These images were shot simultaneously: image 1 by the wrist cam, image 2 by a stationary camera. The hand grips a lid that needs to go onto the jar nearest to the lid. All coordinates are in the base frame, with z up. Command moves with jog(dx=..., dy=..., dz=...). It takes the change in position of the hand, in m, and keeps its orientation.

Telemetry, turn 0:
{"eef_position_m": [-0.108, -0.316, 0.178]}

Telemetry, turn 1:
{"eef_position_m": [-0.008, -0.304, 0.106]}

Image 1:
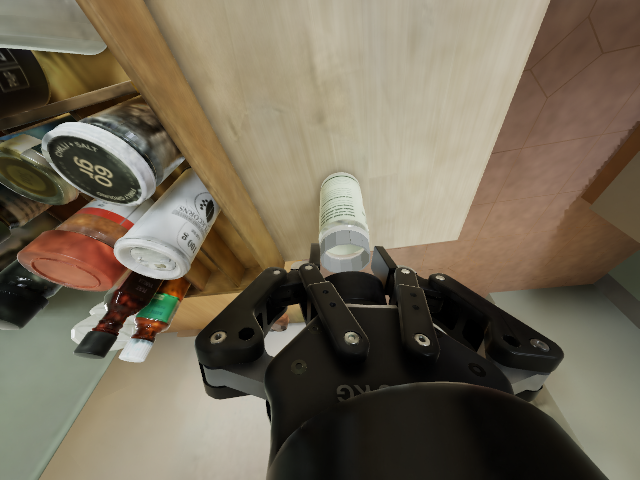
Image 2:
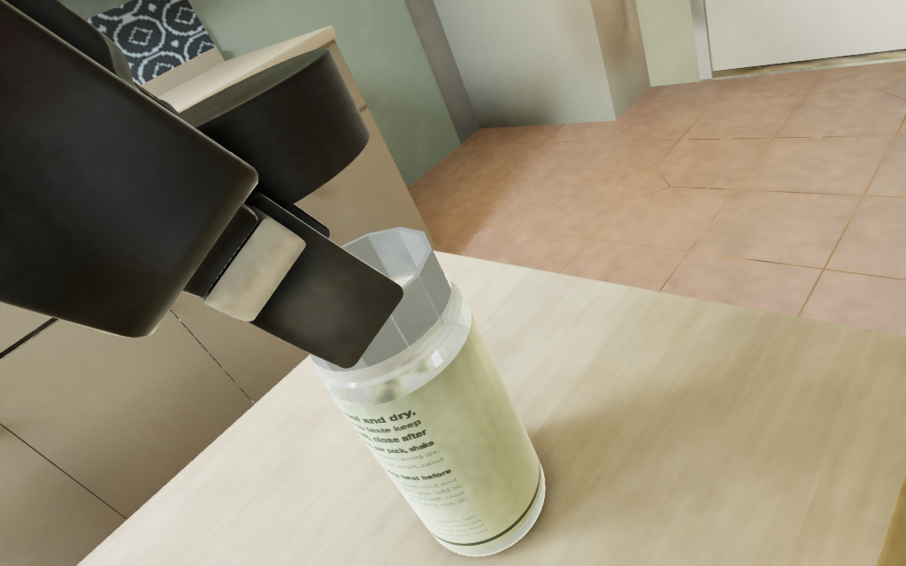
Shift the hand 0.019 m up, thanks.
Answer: jog(dx=0.000, dy=0.000, dz=0.019)
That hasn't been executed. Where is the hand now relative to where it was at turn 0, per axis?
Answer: [0.100, 0.012, -0.072]
